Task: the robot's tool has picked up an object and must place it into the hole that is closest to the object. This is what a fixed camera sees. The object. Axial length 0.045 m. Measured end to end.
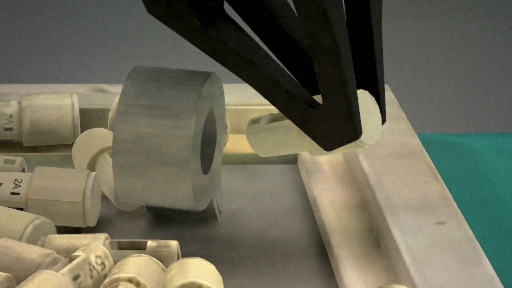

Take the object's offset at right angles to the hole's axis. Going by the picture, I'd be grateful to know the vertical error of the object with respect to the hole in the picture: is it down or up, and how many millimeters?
Up, 3.2 mm

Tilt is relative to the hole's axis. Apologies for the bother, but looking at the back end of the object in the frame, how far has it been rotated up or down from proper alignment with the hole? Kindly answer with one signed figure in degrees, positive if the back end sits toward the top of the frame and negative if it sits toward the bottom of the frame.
+13°

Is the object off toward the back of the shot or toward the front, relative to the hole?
Toward the back

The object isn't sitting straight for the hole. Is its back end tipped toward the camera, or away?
Toward
